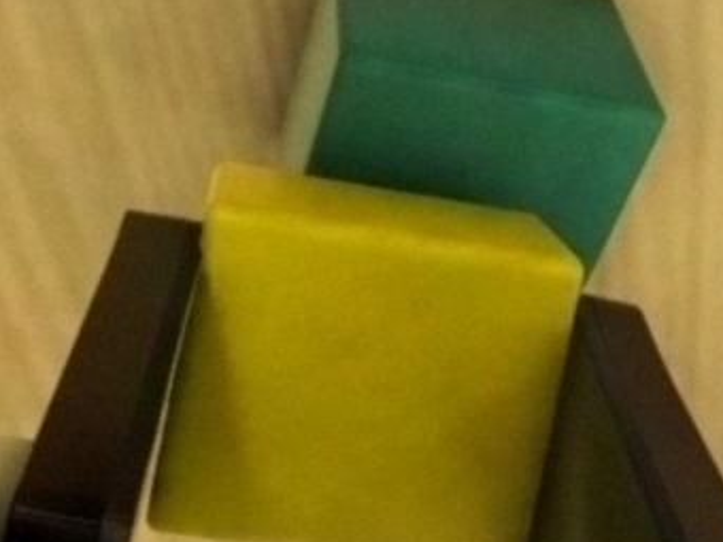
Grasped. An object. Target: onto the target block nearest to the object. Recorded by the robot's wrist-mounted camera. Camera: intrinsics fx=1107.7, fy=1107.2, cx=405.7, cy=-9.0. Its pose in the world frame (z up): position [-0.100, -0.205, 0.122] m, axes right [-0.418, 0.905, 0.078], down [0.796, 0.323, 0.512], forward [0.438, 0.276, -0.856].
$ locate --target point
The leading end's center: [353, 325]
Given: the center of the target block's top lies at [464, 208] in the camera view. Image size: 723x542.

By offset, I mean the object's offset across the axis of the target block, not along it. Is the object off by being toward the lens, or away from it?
Away from the lens, 3.9 mm.
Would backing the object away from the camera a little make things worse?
Yes
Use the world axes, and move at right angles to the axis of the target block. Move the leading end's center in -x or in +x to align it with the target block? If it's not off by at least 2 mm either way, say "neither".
-x
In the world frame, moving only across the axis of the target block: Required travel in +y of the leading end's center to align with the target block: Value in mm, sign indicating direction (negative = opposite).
8.8
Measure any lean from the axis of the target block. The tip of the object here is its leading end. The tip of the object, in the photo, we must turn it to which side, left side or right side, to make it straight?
right
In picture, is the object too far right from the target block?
No
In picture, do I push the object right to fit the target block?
Yes
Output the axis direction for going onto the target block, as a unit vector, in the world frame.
[0.00, 0.00, -1.00]
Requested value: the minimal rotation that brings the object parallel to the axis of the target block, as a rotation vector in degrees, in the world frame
[-8, 27, 0]
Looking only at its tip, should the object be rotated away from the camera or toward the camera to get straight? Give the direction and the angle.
Toward the camera, 27.4°
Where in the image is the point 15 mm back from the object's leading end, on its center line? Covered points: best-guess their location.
[368, 387]
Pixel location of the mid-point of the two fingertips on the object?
[362, 329]
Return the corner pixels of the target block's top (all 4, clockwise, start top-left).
[340, 53], [674, 116], [566, 336], [268, 294]
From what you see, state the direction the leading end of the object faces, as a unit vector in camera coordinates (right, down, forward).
[-0.13, -0.05, 0.99]
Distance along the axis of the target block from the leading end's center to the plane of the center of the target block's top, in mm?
10.3 mm
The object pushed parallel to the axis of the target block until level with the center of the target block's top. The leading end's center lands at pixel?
[350, 250]
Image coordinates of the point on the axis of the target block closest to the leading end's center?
[477, 281]
